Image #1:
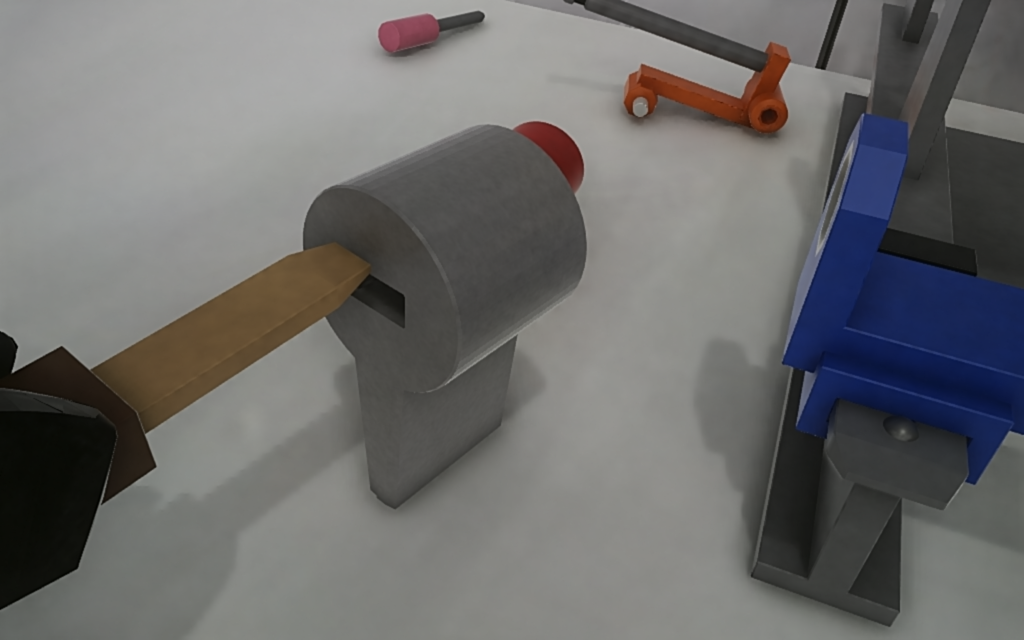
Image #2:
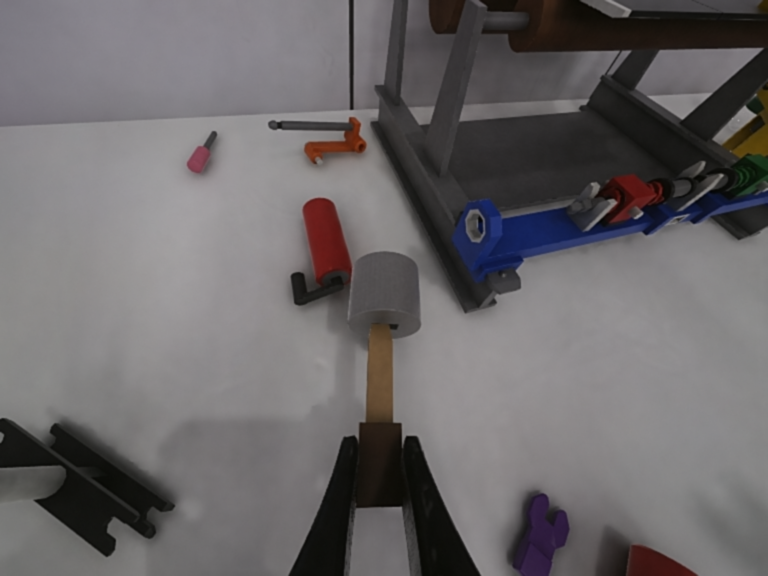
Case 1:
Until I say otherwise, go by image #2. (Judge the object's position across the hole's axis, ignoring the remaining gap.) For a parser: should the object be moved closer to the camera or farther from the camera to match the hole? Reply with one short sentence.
It should be moved farther from the camera.

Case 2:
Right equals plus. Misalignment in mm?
-2.2 mm

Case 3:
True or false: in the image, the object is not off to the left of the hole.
False

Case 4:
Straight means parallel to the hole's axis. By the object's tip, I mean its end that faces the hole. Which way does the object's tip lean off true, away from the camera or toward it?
Toward

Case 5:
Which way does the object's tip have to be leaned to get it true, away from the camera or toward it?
Away

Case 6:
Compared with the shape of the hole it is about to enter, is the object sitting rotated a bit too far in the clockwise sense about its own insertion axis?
Yes

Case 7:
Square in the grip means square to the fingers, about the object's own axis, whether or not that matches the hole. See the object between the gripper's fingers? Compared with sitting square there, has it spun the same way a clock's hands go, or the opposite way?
It has spun the same way as a clock's hands, by 5.8°.
